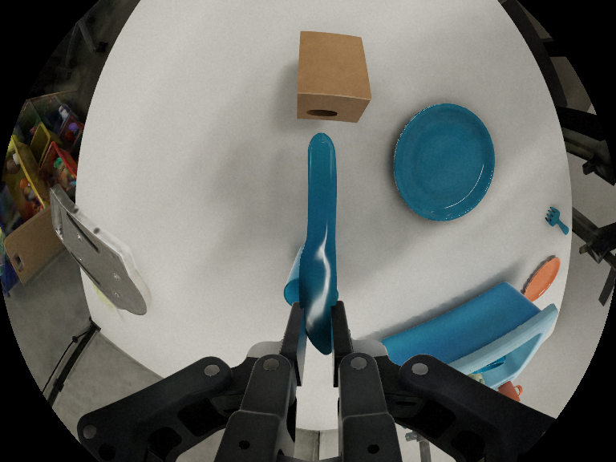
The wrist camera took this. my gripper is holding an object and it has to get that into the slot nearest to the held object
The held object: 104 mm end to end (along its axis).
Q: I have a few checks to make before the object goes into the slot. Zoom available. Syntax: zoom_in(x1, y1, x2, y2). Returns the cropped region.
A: zoom_in(210, 90, 410, 290)
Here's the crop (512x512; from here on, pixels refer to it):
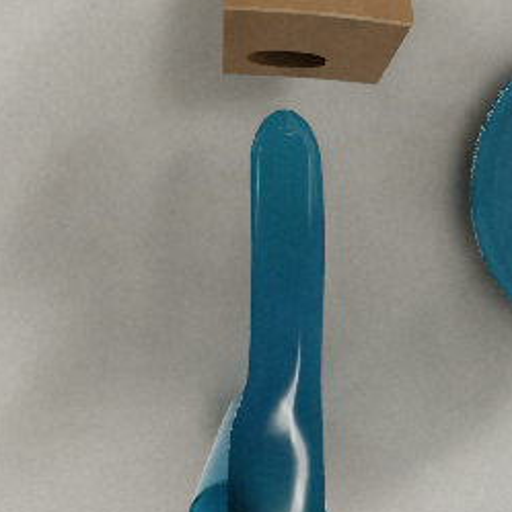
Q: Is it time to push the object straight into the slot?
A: Not yet. Tilt the object's tail end 5 degrees toward the viewer, pivoting on its leading end. Move the object 3.3 mm away from the viewer. Then guide it straight in.
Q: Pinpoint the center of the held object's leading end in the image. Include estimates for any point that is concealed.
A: (284, 111)
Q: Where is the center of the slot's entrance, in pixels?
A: (286, 59)
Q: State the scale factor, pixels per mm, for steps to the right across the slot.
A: 5.6
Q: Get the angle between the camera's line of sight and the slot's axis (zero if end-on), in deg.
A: 59 degrees
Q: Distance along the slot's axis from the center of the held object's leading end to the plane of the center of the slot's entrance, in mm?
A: 12.6 mm
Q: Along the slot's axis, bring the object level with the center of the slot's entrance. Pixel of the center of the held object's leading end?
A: (284, 50)
